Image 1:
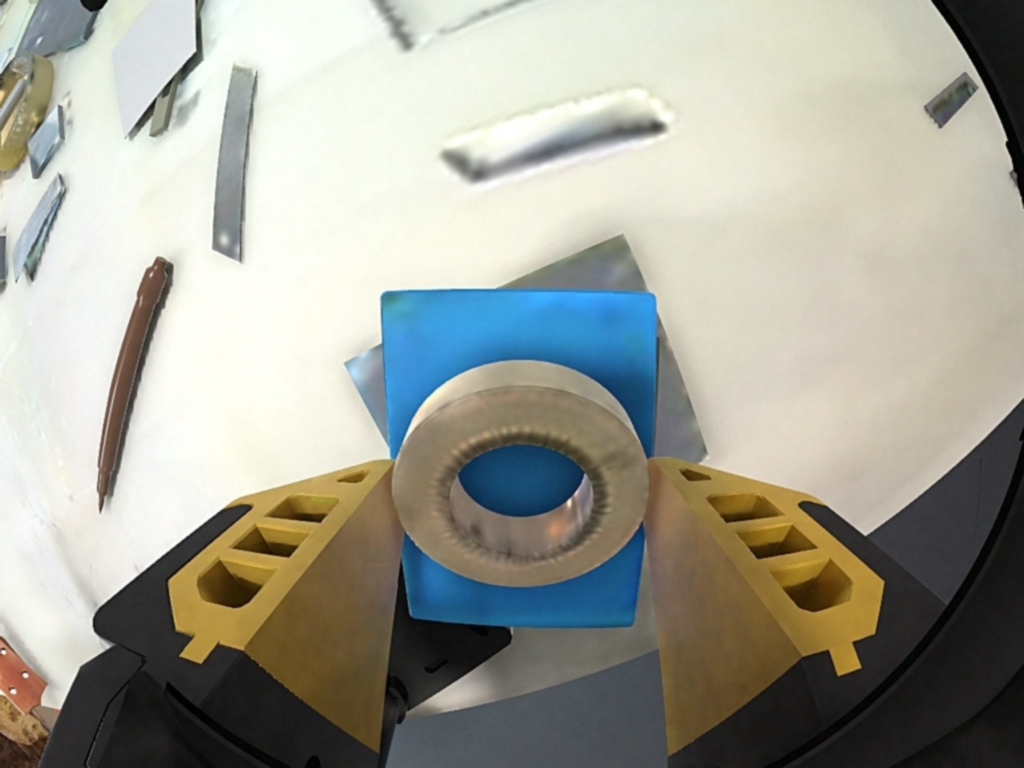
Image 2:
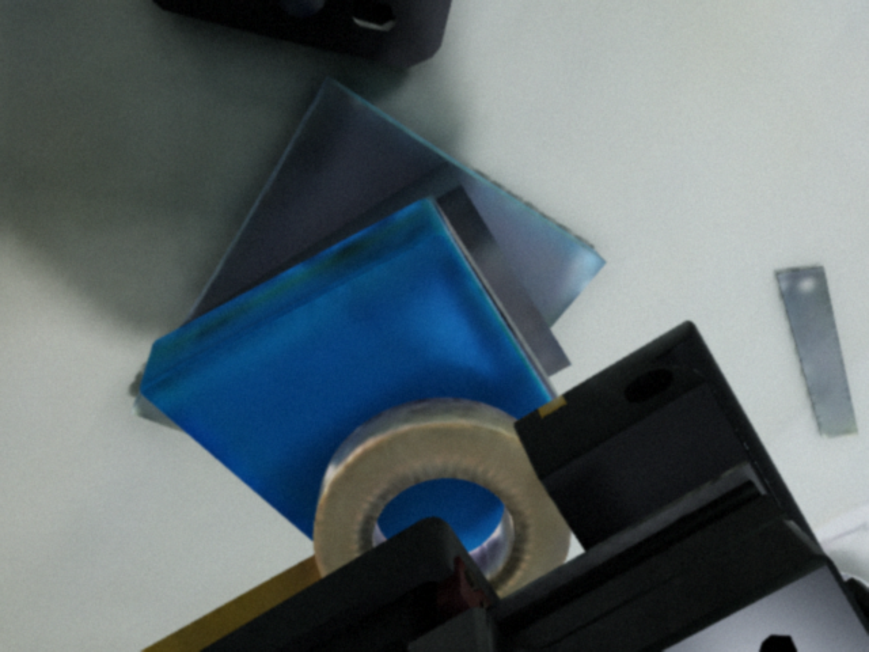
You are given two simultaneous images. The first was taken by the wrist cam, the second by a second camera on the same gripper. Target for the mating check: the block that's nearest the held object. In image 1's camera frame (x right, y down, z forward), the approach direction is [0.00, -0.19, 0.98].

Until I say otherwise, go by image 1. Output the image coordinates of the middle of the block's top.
(524, 489)
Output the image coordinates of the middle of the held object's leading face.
(521, 468)
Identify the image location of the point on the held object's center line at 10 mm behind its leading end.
(521, 496)
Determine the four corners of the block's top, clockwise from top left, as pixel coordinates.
(378, 292), (665, 290), (634, 627), (411, 630)
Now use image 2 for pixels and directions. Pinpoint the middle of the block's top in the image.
(410, 458)
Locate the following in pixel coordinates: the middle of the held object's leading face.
(439, 505)
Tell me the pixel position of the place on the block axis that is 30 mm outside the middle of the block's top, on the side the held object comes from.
(433, 564)
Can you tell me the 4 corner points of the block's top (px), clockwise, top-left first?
(137, 394), (432, 212), (617, 507), (397, 625)
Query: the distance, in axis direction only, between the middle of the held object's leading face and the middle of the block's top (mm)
8.3
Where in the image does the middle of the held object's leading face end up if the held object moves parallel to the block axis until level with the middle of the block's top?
(432, 479)
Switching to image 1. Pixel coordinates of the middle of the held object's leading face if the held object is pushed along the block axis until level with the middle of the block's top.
(520, 456)
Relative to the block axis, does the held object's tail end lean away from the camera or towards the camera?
away
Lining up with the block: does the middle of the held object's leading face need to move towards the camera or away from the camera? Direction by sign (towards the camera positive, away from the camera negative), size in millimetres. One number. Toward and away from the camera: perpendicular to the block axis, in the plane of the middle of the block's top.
-9.1
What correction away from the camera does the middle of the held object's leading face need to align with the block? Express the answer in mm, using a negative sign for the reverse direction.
+9.1
